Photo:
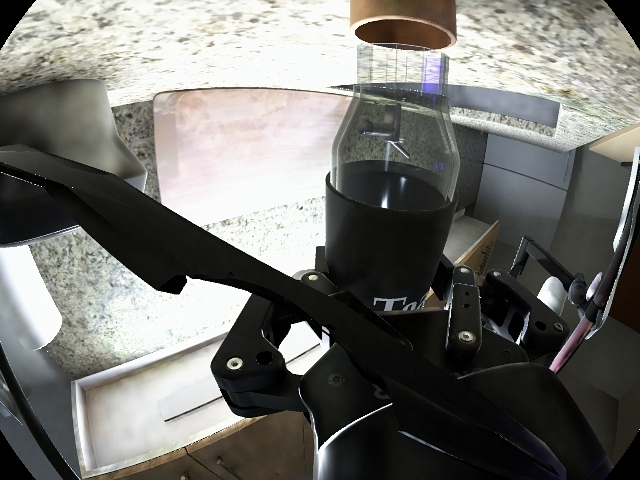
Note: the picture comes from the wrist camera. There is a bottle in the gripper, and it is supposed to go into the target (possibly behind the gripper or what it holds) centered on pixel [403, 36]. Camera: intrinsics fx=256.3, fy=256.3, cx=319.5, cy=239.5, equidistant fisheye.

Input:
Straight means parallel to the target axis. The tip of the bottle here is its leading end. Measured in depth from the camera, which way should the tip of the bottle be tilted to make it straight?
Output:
Away from the camera
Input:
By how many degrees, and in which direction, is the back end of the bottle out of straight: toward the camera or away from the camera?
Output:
9°, away from the camera
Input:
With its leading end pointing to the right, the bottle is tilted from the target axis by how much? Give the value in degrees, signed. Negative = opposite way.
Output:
0
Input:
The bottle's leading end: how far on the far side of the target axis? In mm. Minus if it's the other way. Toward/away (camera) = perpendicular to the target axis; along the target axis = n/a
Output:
0
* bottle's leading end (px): [402, 51]
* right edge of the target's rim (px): [451, 43]
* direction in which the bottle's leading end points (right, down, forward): [-0.01, -0.82, -0.58]
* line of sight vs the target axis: 70 degrees
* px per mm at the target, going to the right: 2.3
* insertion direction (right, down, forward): [0.03, -0.89, -0.45]
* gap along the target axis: 7 mm
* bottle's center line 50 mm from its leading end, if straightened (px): [396, 158]
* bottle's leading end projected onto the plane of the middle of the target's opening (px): [402, 37]
